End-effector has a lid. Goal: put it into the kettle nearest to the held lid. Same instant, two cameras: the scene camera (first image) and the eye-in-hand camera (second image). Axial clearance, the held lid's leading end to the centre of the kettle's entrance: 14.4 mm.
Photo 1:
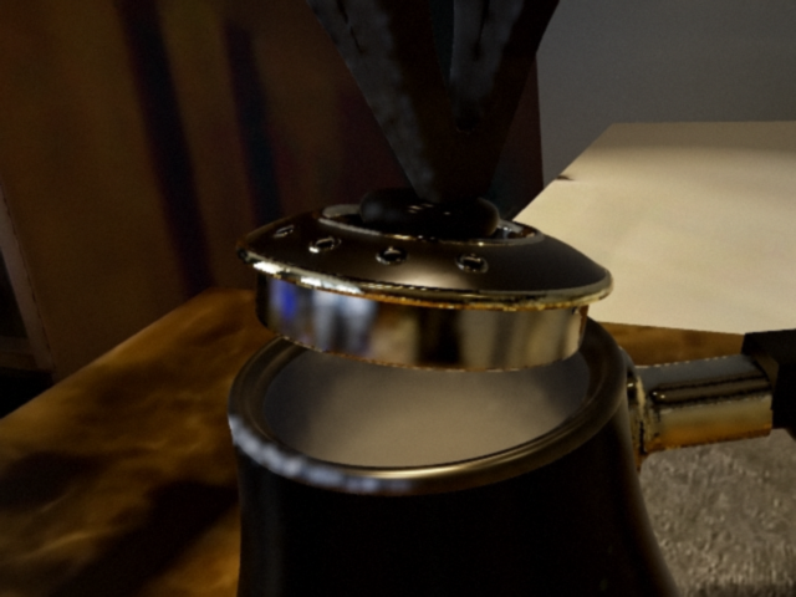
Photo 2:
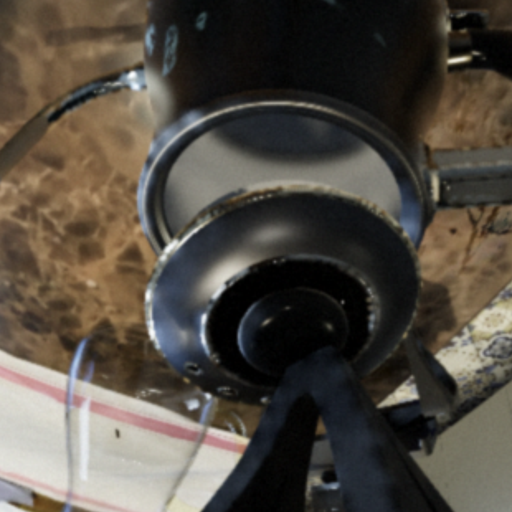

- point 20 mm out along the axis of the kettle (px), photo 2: (277, 274)
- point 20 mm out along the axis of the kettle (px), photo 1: (413, 282)
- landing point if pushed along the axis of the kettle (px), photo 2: (282, 249)
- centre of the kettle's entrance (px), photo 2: (281, 227)
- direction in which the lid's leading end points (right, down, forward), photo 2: [-0.18, -0.38, 0.91]
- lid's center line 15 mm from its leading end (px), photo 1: (424, 255)

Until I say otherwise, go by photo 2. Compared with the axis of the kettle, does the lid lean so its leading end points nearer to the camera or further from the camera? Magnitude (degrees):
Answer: 12° further
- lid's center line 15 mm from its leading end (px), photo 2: (288, 313)
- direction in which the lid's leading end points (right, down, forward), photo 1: [-0.09, 0.97, 0.21]
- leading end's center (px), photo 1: (418, 323)
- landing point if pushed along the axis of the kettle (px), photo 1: (424, 381)
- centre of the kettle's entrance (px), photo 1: (422, 362)
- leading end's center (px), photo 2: (280, 282)

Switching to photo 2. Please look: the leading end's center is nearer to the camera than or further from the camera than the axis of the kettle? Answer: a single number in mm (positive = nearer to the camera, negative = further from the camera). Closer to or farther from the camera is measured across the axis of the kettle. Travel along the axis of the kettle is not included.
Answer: -9.5

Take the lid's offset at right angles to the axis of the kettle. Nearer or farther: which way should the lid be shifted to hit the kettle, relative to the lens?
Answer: Nearer

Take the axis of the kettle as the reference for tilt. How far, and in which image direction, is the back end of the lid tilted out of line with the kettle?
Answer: 11° to the right

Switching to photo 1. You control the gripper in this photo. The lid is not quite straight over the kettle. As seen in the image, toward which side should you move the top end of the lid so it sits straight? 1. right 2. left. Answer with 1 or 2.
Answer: 2

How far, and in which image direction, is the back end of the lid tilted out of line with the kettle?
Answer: 12° to the right
